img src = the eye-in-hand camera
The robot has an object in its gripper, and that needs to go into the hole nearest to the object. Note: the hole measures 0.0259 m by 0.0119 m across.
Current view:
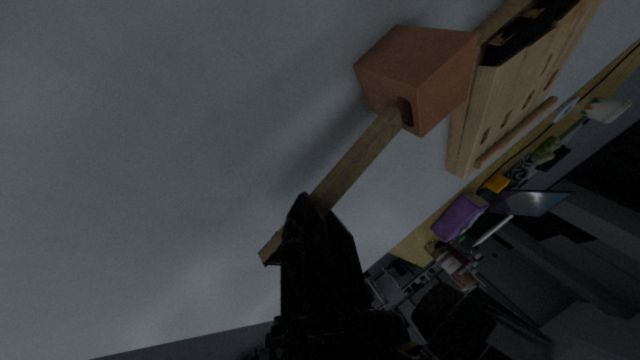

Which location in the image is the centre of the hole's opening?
(405, 112)
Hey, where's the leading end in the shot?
(396, 116)
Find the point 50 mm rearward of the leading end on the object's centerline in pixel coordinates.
(350, 168)
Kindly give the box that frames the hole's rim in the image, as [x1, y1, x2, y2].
[396, 96, 413, 127]
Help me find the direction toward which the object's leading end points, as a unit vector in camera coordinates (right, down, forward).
[0.66, -0.75, -0.02]
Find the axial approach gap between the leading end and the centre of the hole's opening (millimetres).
1.2 mm
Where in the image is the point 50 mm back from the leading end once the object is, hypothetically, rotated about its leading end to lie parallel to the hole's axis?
(344, 162)
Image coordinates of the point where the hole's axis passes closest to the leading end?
(404, 114)
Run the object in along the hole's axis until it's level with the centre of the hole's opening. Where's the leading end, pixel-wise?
(397, 115)
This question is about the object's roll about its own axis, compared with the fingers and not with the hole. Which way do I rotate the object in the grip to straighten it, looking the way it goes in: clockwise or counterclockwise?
counterclockwise
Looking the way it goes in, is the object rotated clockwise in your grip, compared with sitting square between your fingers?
Yes
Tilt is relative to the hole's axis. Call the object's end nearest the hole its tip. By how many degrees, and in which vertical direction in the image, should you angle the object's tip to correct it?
7° down
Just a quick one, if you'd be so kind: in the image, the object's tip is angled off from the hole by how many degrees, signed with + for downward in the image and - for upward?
-7°
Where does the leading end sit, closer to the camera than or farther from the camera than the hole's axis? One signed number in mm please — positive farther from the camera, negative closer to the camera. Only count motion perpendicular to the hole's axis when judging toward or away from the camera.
10.8
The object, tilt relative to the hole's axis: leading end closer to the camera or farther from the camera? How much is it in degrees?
farther, 2°
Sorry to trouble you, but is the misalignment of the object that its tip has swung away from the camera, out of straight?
Yes
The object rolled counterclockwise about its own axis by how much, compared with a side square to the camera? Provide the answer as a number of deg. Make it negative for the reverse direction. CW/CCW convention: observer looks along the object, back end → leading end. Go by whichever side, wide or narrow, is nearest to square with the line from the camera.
32
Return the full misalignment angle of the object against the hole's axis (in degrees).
7°
